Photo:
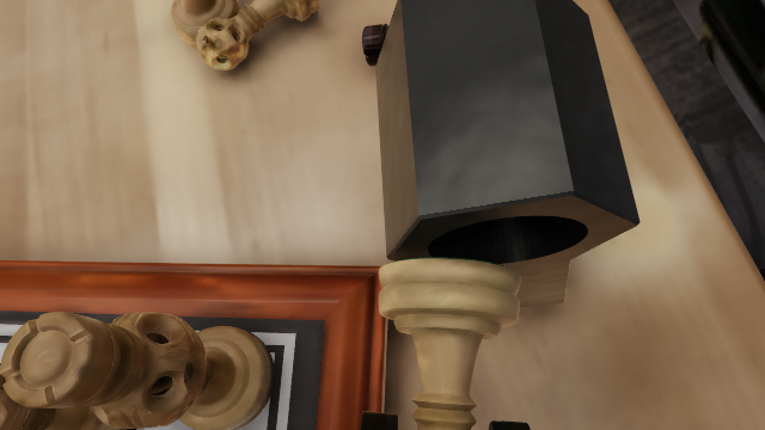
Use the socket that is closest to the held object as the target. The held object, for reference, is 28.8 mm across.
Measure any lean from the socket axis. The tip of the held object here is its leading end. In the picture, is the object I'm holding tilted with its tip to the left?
No
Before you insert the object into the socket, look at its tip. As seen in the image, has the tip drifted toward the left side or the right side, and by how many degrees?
The right side, 8 degrees
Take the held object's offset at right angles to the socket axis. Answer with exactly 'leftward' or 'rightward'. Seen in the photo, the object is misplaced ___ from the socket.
leftward
